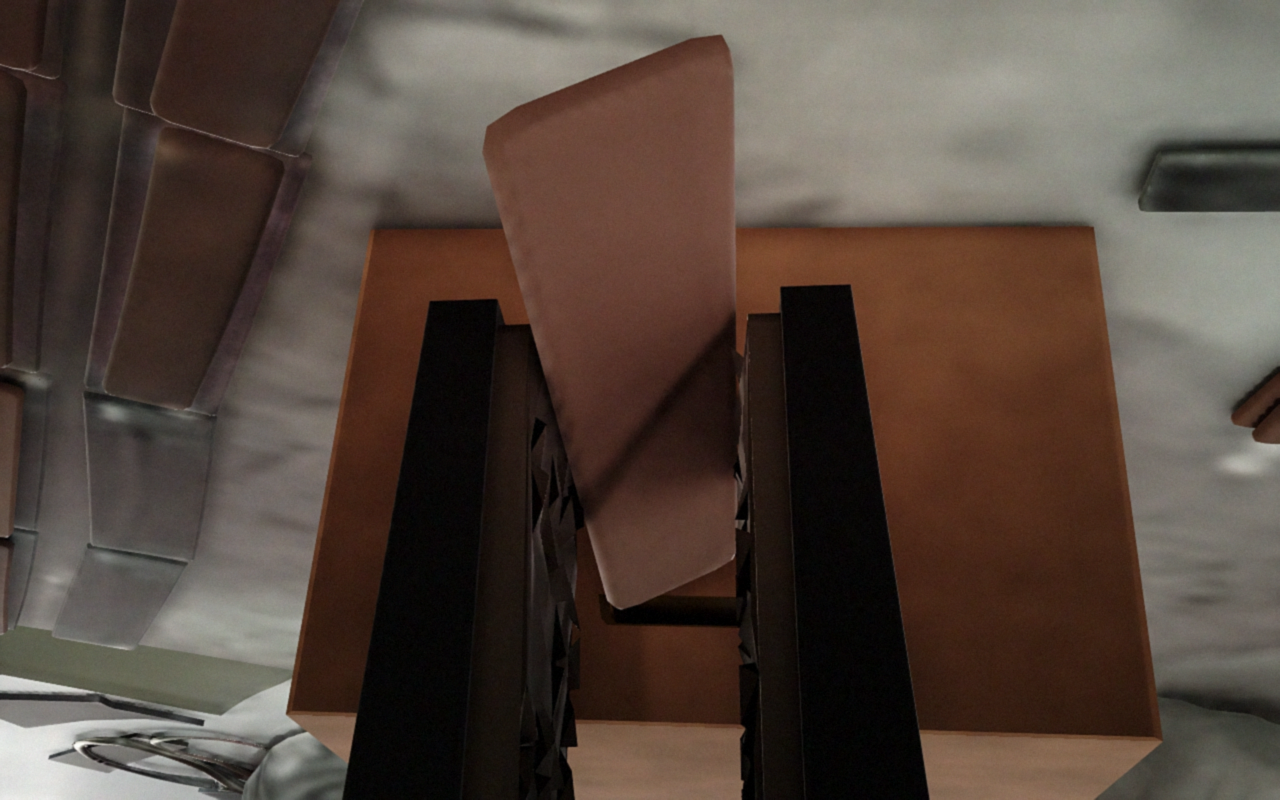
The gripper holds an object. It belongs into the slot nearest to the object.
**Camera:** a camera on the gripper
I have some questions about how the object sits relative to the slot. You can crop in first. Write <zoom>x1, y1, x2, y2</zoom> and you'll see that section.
<zoom>460, 300, 870, 710</zoom>
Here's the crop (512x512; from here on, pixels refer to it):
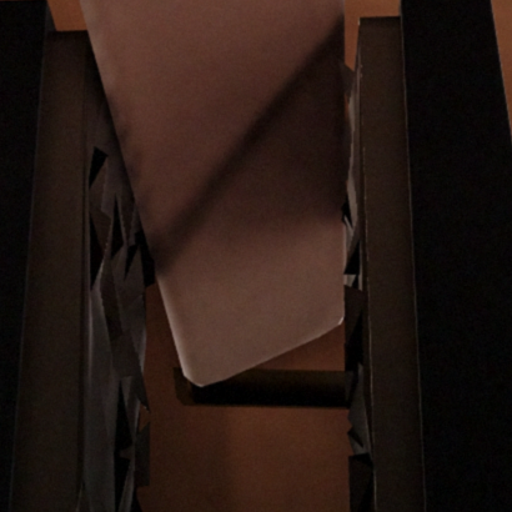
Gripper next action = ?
Turn the object 27° clockwise, as seen from its rear end. Then slide it straight in.
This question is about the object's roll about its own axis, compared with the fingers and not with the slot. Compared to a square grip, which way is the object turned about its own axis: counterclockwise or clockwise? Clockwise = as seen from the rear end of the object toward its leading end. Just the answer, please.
Counterclockwise
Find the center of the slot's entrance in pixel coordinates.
x=276, y=388
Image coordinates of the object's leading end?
x=269, y=355
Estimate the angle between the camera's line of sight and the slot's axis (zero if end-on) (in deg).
19°
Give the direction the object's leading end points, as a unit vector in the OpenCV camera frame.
[0.07, 0.46, 0.88]
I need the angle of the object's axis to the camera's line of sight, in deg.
20°
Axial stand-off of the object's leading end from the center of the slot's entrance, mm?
8.9 mm
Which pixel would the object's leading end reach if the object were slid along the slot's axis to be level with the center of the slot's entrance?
x=276, y=394
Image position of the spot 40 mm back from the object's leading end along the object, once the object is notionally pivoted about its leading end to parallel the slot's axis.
x=226, y=78
